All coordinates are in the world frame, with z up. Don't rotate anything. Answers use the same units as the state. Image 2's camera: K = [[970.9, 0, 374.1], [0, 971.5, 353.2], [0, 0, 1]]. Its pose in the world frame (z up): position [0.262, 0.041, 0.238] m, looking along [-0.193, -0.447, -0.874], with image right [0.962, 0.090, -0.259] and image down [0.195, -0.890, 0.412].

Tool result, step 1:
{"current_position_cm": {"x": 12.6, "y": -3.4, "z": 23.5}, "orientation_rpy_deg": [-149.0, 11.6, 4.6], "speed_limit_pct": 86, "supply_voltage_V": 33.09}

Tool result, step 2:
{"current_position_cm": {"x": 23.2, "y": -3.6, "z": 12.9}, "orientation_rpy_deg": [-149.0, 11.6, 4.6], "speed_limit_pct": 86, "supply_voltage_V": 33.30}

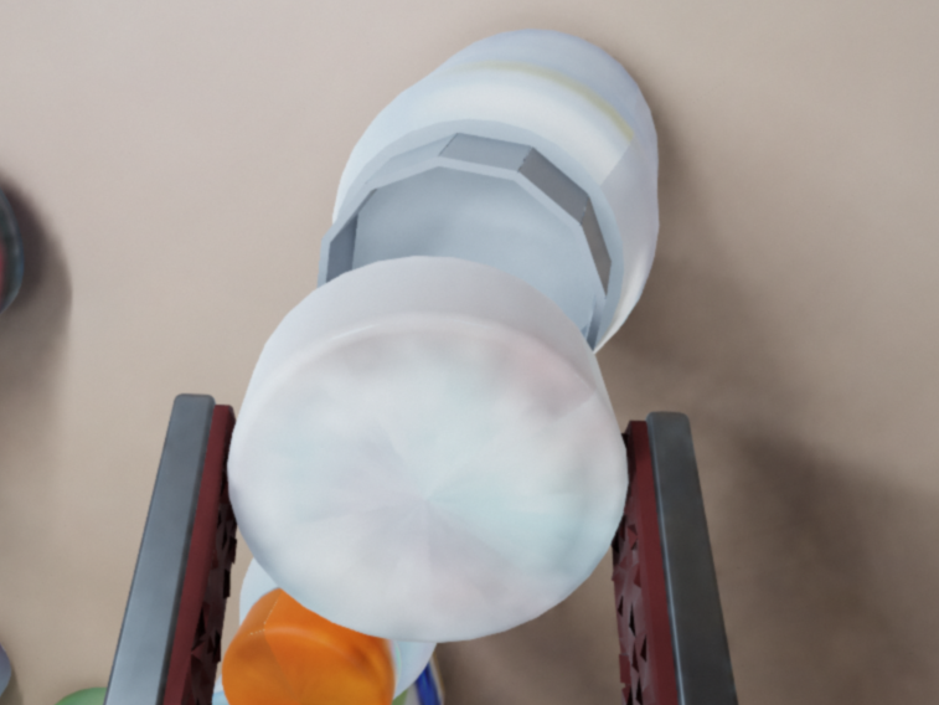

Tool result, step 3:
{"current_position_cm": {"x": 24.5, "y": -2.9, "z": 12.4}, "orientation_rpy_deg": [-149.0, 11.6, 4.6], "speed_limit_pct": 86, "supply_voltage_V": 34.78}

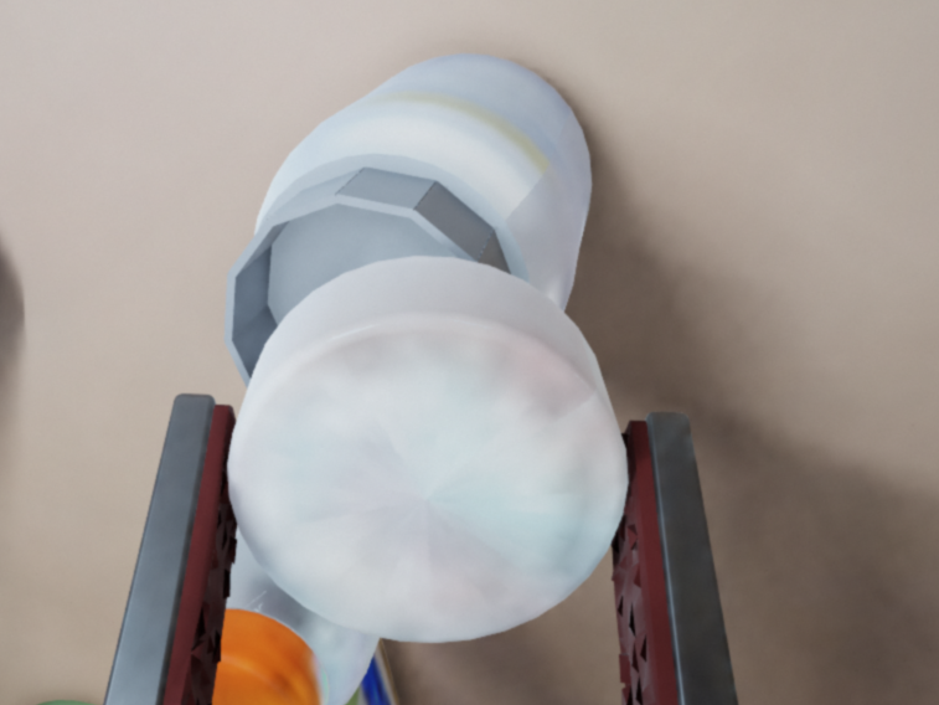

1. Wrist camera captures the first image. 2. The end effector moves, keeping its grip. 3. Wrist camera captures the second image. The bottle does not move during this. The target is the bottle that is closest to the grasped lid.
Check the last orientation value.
[-149.0, 11.6, 4.6]
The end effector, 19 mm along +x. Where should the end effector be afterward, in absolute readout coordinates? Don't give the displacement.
{"x": 26.4, "y": -2.9, "z": 12.4}
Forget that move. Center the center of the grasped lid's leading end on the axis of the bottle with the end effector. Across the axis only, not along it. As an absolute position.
{"x": 23.1, "y": -2.4, "z": 12.4}
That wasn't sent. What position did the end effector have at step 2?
{"x": 23.2, "y": -3.6, "z": 12.9}
